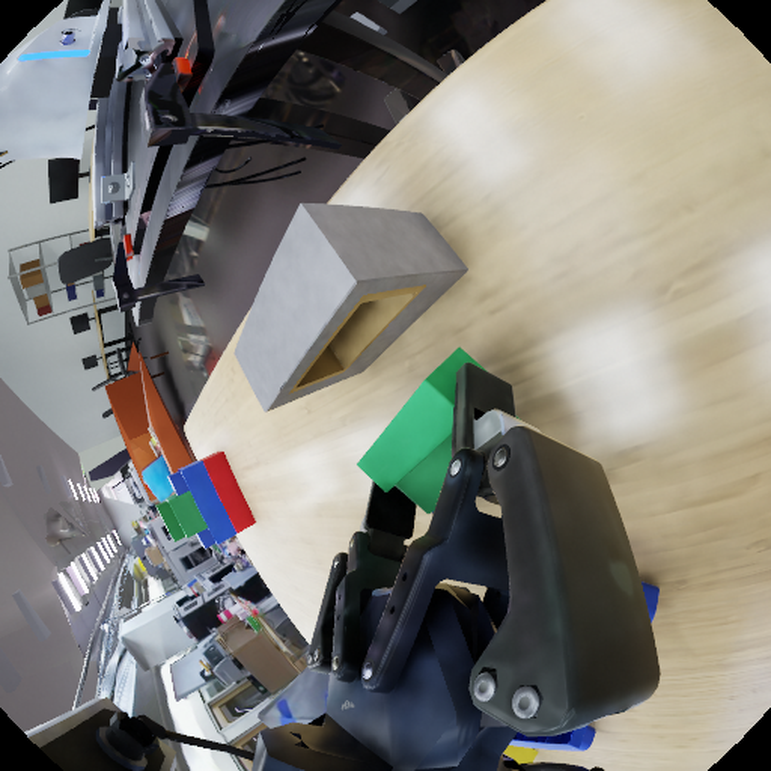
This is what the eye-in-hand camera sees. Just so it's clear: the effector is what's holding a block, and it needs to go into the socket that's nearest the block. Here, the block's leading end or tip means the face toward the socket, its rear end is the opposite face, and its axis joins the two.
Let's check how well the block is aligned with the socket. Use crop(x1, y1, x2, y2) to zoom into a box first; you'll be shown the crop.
crop(240, 260, 540, 560)
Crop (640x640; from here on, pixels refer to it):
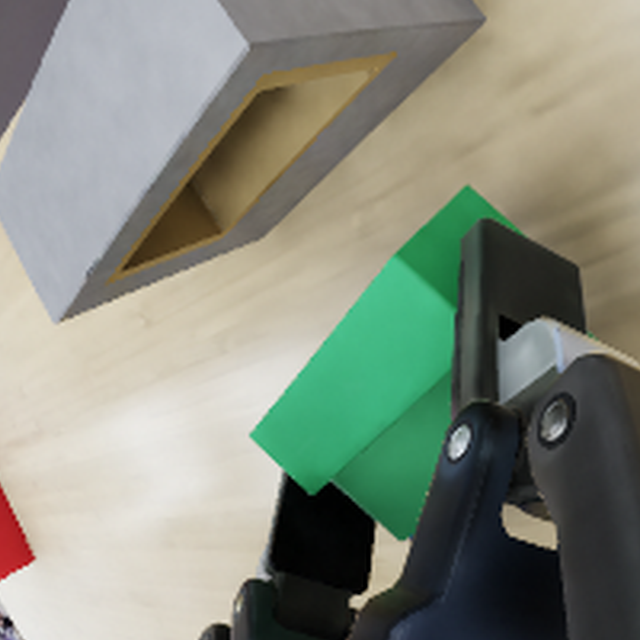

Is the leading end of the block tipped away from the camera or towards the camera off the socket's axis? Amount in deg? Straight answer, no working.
1° away

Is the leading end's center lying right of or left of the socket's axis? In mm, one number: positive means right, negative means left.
3.5

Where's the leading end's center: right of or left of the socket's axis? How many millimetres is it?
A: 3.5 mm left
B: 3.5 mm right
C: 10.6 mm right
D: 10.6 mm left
B

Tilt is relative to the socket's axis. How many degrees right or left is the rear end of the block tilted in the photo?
15° right.

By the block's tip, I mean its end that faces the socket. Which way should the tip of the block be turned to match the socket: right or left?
Right

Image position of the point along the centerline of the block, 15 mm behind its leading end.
[406, 371]

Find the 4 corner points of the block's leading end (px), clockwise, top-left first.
[392, 254], [468, 181], [323, 360], [246, 437]

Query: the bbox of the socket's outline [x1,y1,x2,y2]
[118, 68, 378, 273]

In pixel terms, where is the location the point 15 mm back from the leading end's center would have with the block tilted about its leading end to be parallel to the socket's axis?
[391, 384]

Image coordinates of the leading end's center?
[350, 319]

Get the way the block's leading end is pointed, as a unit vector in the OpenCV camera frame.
[-0.73, -0.66, 0.14]

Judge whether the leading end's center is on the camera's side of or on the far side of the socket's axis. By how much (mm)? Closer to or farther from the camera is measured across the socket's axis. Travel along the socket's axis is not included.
Can't tell exactly from this view: probably between 7.0 mm to the camera's side and 3.0 mm to the far side. I'd look again from closer, or from another side.

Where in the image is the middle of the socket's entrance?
[237, 176]

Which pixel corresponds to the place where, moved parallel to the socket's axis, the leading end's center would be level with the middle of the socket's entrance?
[250, 164]

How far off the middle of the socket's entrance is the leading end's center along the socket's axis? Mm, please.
37.0 mm
